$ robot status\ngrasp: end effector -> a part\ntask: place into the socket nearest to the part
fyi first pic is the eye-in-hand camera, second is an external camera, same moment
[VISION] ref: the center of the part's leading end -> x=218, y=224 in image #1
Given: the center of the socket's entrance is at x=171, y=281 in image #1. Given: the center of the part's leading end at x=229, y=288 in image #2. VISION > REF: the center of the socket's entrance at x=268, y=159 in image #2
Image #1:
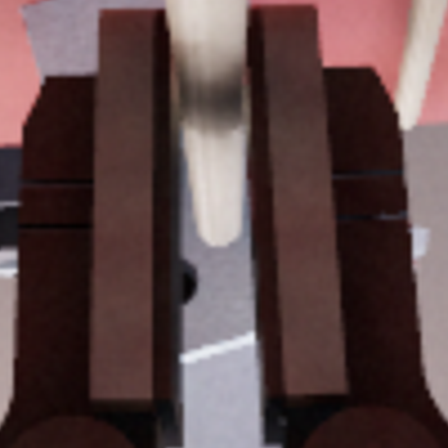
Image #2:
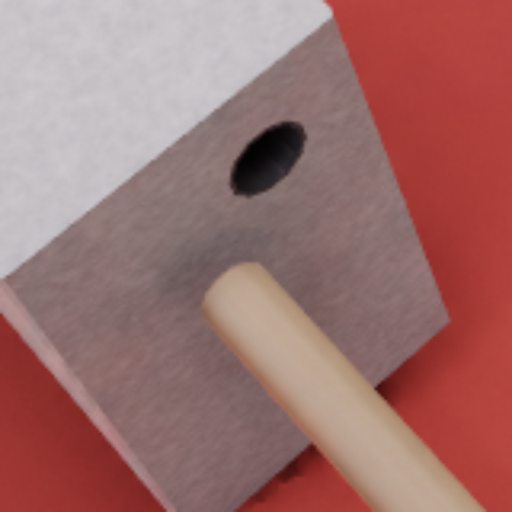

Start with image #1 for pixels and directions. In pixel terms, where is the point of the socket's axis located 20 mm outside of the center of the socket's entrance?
x=167, y=270
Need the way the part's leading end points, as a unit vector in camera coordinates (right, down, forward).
[-0.04, 0.19, 0.98]
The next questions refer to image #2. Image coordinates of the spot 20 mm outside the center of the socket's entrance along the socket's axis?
x=412, y=304
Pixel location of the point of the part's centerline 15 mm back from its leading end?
x=335, y=406
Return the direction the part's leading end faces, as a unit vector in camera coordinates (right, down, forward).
[-0.67, -0.59, 0.46]
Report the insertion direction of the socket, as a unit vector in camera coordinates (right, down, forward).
[-0.67, -0.55, 0.51]
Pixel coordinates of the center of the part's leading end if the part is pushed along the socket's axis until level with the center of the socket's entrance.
x=201, y=258
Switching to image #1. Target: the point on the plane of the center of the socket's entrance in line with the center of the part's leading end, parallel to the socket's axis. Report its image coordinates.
x=218, y=227
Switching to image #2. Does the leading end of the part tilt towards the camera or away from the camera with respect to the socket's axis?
towards
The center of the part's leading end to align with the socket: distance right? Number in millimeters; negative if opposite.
10.1
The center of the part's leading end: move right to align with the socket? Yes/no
yes
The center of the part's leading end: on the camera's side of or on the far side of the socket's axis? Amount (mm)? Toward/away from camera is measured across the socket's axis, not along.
4.4 mm to the far side
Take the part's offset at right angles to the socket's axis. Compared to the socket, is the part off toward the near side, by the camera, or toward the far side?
Toward the far side, 4.4 mm.
